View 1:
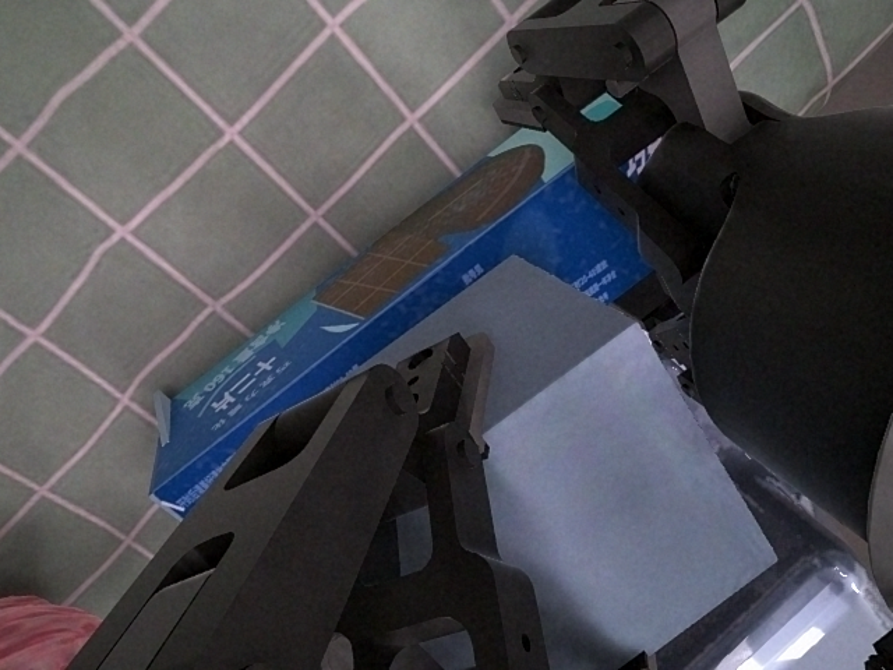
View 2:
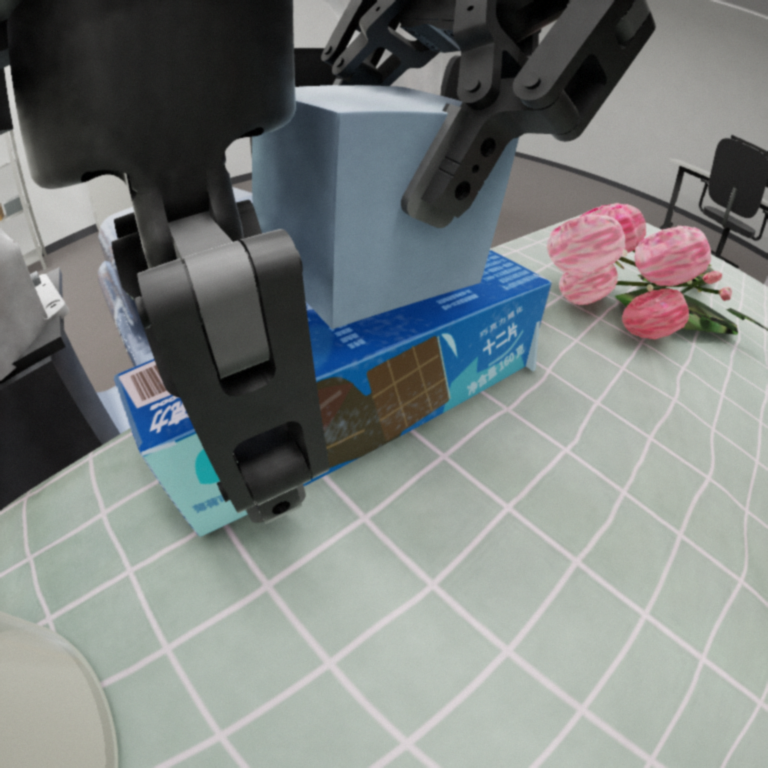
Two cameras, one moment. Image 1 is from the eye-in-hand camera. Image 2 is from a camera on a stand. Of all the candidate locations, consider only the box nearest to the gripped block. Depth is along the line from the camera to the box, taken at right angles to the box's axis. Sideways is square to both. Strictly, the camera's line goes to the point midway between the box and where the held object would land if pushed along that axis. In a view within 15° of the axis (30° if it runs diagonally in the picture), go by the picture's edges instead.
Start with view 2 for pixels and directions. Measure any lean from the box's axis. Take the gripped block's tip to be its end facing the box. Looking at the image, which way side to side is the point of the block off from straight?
Left
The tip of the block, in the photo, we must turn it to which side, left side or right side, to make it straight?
right
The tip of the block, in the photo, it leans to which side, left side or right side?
left
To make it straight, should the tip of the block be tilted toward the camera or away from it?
The tip should be tilted 6° toward the camera.
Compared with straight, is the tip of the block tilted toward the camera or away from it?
The tip is tilted 6° away from the camera.
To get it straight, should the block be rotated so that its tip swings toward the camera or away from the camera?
Toward the camera
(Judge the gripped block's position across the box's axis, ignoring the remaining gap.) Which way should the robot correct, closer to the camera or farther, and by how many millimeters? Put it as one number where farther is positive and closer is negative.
-19 mm
